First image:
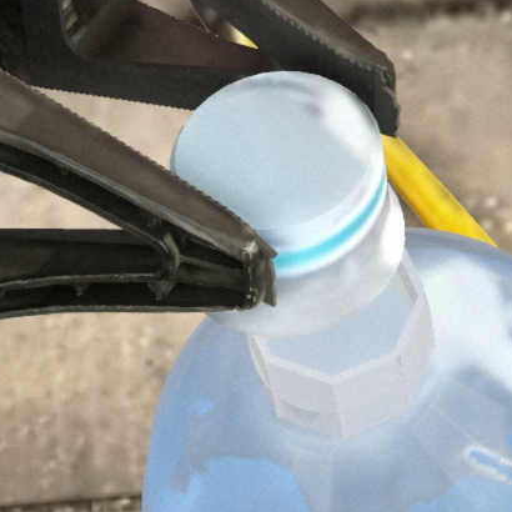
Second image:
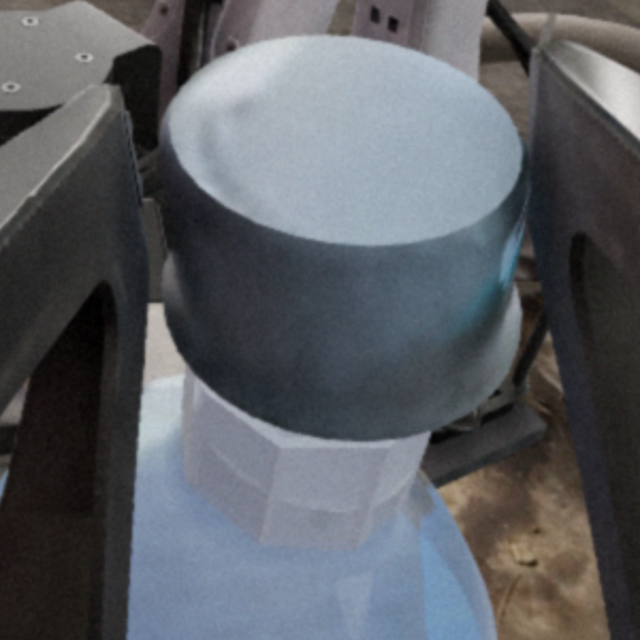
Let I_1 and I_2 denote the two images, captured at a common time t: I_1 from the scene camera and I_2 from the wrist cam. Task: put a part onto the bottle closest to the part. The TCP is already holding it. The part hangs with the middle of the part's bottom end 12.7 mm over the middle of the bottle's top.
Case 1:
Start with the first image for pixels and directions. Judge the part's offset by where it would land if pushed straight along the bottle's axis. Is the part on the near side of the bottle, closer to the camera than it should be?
No
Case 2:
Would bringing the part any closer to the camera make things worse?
No
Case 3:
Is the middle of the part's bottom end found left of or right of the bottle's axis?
Left
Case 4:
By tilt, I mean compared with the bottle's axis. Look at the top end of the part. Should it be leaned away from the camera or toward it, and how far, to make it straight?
Toward the camera, 7.9 degrees
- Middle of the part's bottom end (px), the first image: (290,243)
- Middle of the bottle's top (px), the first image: (331,299)
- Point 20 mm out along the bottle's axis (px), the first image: (320,238)
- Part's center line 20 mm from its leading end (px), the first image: (275,162)
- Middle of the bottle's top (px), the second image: (321,351)
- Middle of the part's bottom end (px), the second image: (341,301)
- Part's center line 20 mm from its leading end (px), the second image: (360,133)
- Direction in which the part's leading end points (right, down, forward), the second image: [-0.09, 0.79, 0.61]
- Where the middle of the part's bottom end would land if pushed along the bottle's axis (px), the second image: (318,392)
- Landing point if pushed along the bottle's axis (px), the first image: (297,281)
